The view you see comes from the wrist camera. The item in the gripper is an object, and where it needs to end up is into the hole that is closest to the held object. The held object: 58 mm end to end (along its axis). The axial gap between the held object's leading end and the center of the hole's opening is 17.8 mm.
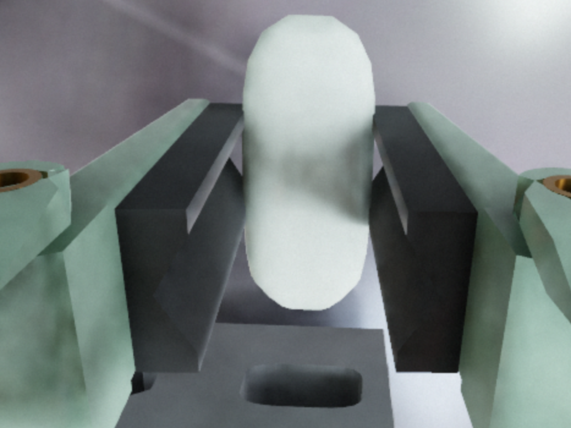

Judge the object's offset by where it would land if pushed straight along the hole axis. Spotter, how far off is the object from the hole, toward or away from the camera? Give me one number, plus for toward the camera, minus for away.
-1.8 mm

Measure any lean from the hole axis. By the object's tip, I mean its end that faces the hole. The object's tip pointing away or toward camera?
toward

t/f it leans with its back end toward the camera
false

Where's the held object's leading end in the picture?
(305, 305)

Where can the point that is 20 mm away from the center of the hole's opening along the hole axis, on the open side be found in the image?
(303, 300)

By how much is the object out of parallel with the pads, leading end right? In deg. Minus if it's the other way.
0

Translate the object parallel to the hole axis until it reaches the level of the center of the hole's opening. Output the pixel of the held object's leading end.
(305, 378)

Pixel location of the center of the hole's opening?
(302, 384)

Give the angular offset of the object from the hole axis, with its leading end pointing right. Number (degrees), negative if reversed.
0

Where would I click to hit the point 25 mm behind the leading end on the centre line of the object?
(307, 190)

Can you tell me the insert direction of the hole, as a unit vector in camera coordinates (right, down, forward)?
[-0.02, 0.96, 0.26]
